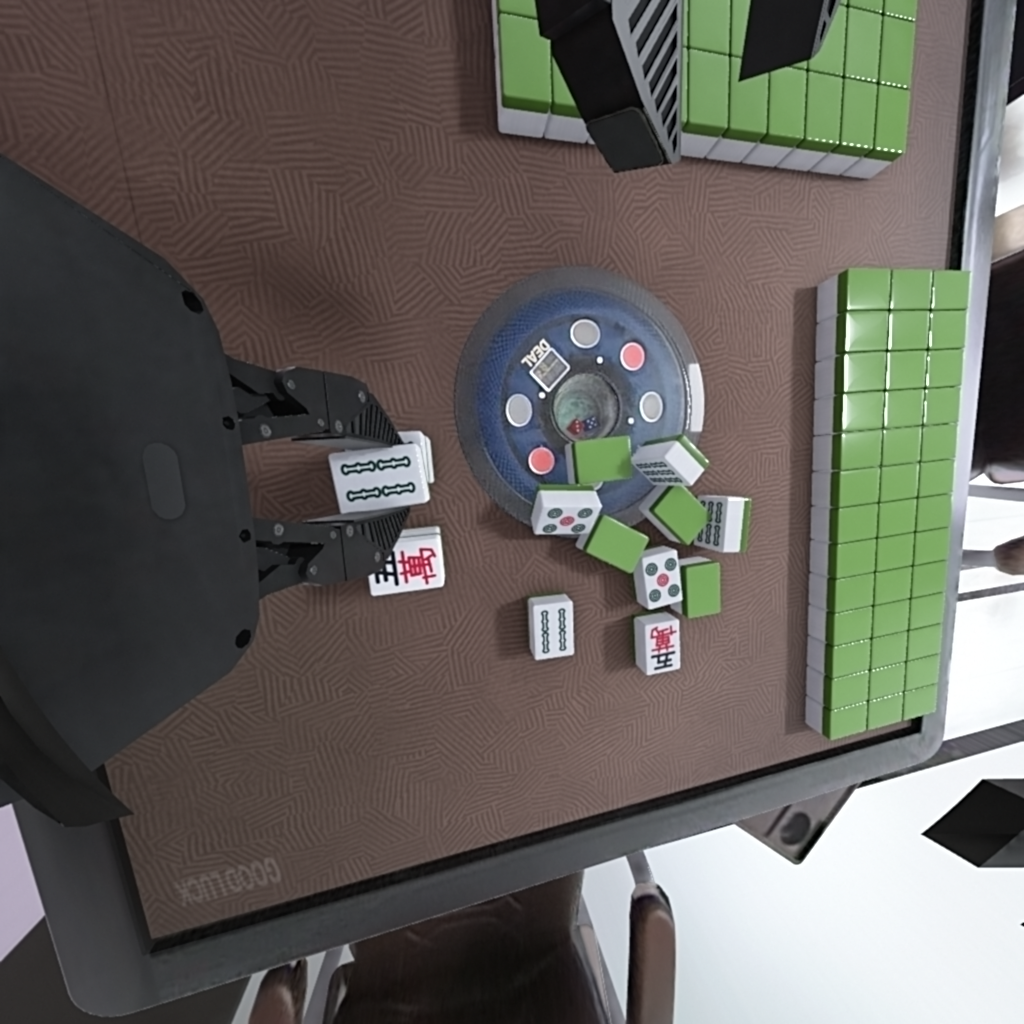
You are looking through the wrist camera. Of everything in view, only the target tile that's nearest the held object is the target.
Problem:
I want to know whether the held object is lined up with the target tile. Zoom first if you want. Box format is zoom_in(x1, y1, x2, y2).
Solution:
zoom_in(300, 400, 460, 560)
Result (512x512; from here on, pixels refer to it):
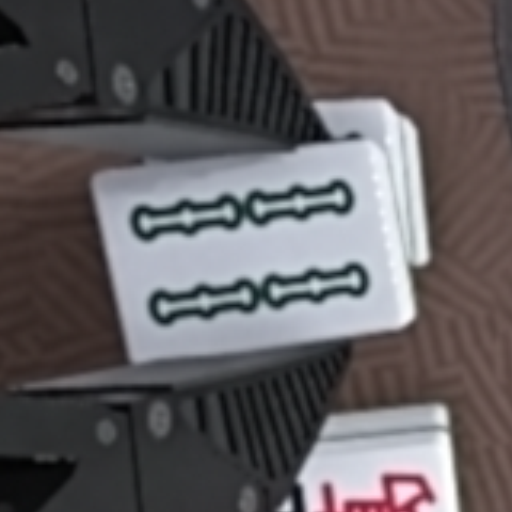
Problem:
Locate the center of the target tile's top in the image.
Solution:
(274, 190)
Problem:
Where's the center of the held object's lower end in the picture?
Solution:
(282, 252)
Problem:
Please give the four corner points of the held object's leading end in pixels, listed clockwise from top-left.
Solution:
(136, 181), (389, 150), (419, 319), (174, 356)
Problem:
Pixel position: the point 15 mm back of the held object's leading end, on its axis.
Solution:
(265, 252)
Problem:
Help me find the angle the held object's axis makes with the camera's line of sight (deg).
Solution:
12
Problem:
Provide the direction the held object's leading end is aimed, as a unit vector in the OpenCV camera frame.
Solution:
[-0.17, -0.10, 0.98]
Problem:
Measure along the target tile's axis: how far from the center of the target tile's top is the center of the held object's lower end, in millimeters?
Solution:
Can't tell exactly when looking along the axis: probably 0 to 20 mm. A side view would settle it.
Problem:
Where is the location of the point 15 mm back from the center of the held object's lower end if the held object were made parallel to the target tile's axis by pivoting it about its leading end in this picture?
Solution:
(264, 252)
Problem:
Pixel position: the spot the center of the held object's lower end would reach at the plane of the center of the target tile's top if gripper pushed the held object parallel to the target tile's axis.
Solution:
(285, 252)
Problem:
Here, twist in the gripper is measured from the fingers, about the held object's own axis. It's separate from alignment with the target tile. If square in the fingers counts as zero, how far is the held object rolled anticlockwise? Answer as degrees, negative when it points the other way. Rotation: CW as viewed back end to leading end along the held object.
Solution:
6
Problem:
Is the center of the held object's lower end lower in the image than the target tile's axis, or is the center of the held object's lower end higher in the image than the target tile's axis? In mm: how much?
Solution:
13.0 mm lower
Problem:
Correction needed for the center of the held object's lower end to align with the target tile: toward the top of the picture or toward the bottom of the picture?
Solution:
Up
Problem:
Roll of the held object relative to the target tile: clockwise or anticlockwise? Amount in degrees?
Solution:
5° anticlockwise
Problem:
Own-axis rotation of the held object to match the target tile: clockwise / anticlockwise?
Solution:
Clockwise
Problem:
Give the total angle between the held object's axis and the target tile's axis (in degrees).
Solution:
0
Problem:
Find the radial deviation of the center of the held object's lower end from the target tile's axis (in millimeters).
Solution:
13.1
